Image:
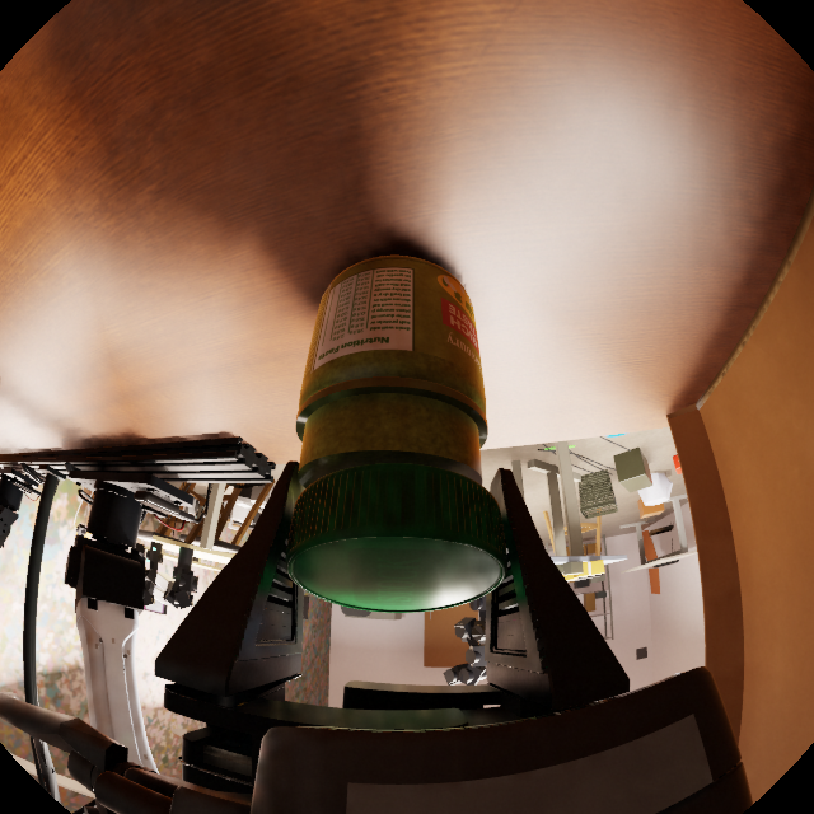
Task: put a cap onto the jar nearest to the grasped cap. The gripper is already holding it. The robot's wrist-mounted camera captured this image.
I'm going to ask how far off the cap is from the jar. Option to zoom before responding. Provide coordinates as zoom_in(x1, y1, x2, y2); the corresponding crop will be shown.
zoom_in(220, 320, 580, 680)
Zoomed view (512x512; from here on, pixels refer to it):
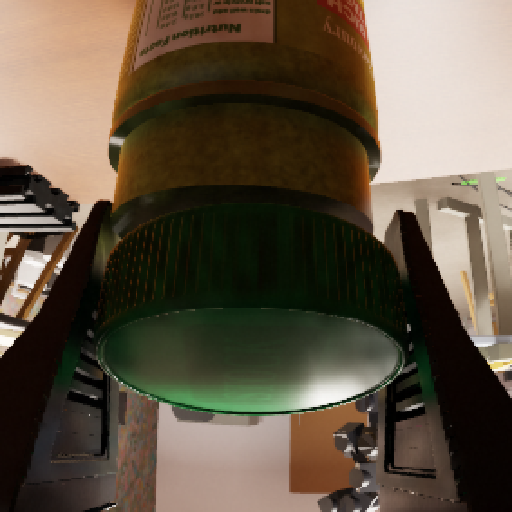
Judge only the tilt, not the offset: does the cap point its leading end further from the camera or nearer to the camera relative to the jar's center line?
further
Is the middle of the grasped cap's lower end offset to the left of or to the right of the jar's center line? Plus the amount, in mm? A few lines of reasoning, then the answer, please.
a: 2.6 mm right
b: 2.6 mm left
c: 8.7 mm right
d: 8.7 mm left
Leading end at (251, 294), jar at (242, 238)
Gap along the axis ≈ 12.0 mm
Pushed straight on, it lands at (253, 244)
Its miss has a component of 11.2 px to the right
Scale that way ≈ 4.32 px/mm
Offset = 11.2 / 4.32 = 2.6 mm
Answer: a
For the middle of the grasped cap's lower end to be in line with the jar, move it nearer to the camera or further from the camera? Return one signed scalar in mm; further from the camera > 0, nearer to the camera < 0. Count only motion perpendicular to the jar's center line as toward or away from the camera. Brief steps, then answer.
Leading end at (251, 294), jar at (242, 238)
Gap along the axis ≈ 12.0 mm
Pushed straight on, it lands at (253, 244)
Its miss has a component of 6.0 px further from the camera
Scale that way ≈ 1.28 px/mm
Offset = 6.0 / 1.28 = 4.7 mm
Answer: -4.7
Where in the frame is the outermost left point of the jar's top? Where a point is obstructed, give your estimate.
(112, 231)
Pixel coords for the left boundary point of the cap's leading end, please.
(107, 285)
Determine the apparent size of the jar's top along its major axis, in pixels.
265
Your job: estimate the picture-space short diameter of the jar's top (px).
84
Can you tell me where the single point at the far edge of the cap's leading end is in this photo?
(249, 350)
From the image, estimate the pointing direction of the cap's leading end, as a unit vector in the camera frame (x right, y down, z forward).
[0.00, -0.67, 0.75]
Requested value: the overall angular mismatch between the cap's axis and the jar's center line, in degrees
18
